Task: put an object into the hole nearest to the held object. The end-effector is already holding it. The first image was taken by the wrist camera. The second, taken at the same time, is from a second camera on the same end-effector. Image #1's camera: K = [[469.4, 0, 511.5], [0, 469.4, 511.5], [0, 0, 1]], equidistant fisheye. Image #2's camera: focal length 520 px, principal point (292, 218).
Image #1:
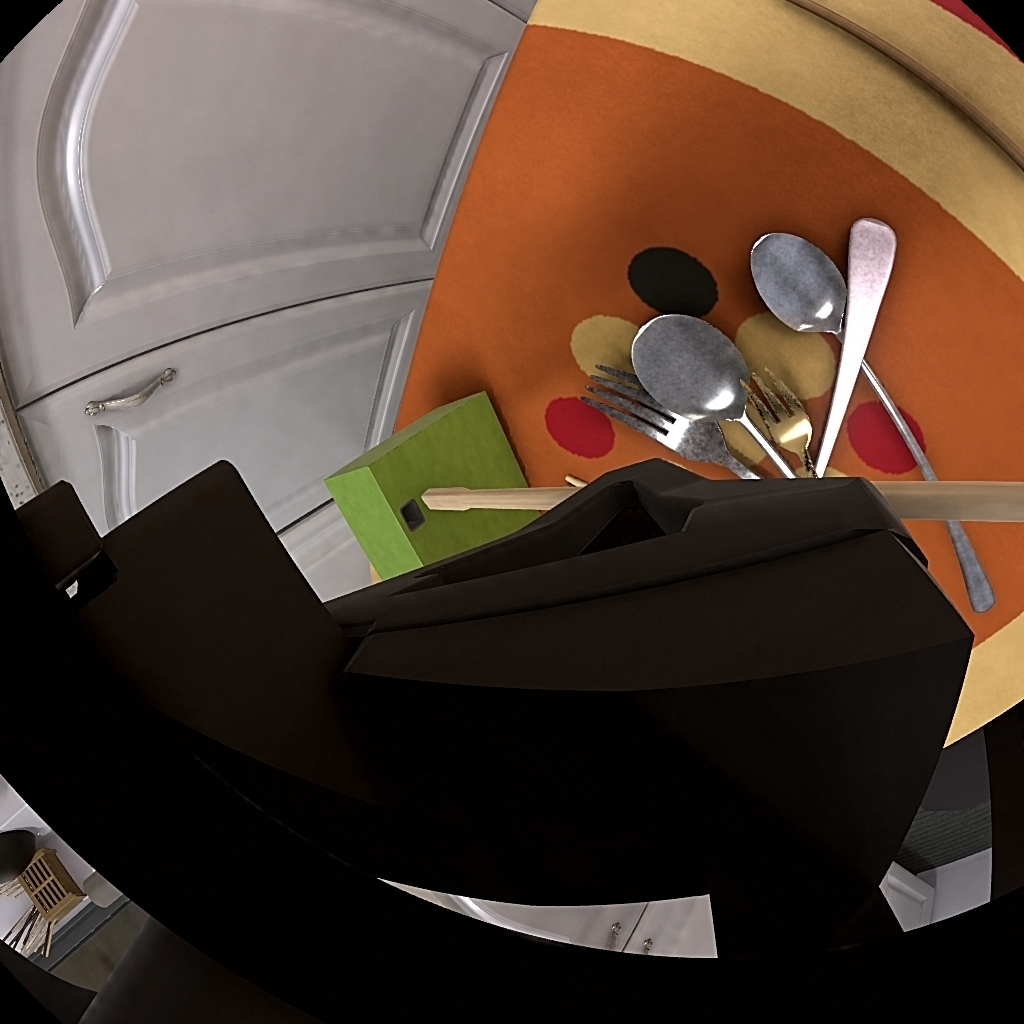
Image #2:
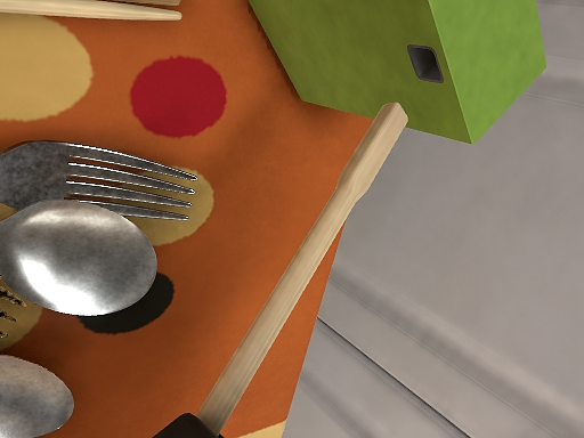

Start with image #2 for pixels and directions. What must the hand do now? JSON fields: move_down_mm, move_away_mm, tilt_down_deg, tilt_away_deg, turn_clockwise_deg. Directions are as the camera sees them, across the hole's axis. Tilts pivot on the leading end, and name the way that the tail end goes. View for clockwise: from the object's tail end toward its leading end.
{"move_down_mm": -3.7, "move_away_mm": -4.2, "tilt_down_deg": -11, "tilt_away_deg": 11, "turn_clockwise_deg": 10}

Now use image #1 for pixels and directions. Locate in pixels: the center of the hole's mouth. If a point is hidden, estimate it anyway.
(412, 515)

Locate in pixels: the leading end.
(429, 498)

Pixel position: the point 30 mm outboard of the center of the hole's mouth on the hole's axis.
(462, 507)

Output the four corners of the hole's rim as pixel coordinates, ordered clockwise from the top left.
(400, 510), (413, 499), (424, 520), (411, 531)

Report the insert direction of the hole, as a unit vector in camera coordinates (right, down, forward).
[-0.77, 0.10, 0.63]

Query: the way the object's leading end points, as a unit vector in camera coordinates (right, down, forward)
[-0.59, -0.02, 0.81]

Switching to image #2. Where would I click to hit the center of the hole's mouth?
(425, 64)

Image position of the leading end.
(396, 110)

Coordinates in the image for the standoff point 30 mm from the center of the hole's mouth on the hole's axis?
(352, 134)

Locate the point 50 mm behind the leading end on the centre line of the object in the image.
(309, 255)

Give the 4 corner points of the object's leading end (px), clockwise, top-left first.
(382, 102), (398, 99), (411, 118), (395, 121)

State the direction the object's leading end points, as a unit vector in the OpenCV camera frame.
[0.49, -0.77, 0.41]

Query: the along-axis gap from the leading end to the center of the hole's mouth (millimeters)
13.5 mm

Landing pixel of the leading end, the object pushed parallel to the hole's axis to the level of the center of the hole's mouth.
(428, 80)

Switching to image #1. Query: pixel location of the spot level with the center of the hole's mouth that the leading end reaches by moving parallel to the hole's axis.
(408, 502)
